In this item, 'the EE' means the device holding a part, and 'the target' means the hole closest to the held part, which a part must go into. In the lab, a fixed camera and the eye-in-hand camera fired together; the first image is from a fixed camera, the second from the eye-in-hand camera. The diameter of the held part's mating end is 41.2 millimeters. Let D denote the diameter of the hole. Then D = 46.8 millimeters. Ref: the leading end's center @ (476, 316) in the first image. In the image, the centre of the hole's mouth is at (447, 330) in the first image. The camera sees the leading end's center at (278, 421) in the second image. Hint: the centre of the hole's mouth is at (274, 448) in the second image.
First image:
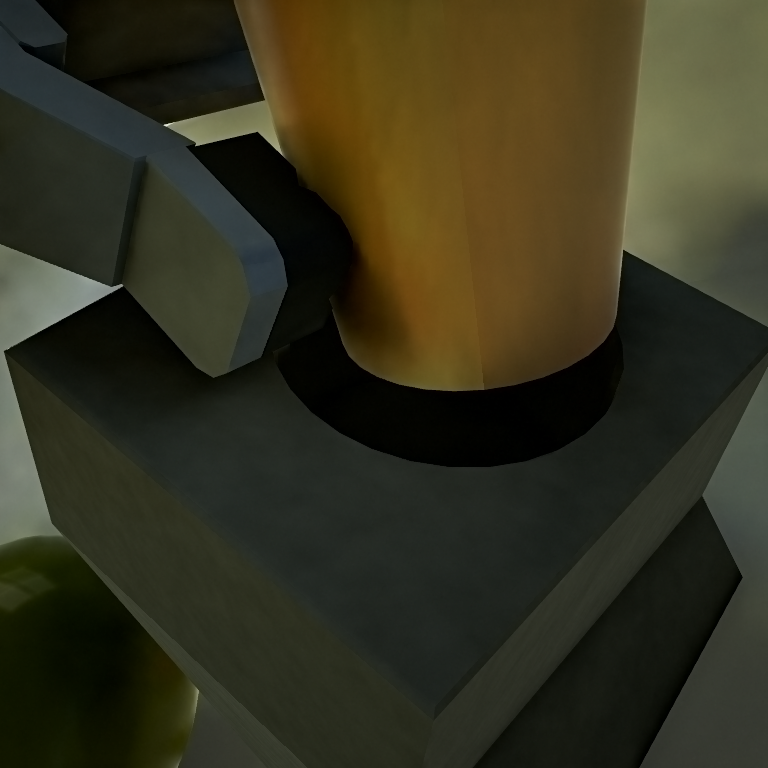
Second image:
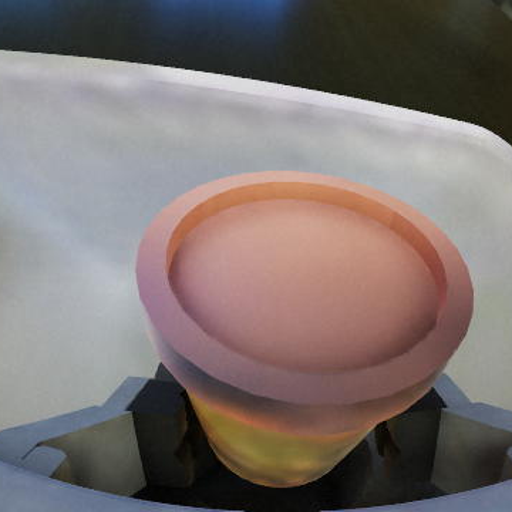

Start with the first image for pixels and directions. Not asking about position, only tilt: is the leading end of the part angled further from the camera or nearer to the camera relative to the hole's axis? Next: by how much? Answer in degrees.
Nearer, 11 deg
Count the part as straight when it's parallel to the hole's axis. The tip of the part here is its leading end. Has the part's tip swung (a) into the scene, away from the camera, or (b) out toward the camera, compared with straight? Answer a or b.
b
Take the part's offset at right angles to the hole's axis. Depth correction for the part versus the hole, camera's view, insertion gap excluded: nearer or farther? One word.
farther
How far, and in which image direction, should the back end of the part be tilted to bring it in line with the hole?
15° to the right
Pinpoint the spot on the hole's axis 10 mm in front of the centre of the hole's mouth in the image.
(457, 271)
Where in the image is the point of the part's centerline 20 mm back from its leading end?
(461, 164)
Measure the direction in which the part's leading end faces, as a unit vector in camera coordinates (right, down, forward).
[0.14, 0.84, 0.52]
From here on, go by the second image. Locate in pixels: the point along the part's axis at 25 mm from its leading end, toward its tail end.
(289, 366)
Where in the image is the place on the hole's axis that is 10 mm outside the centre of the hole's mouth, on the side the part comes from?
(279, 421)
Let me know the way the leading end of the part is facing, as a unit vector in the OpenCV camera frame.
[-0.12, 0.88, 0.46]
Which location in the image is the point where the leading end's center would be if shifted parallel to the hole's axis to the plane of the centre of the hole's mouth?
(276, 436)
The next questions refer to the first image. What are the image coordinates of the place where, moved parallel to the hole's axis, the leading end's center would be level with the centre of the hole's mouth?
(470, 347)
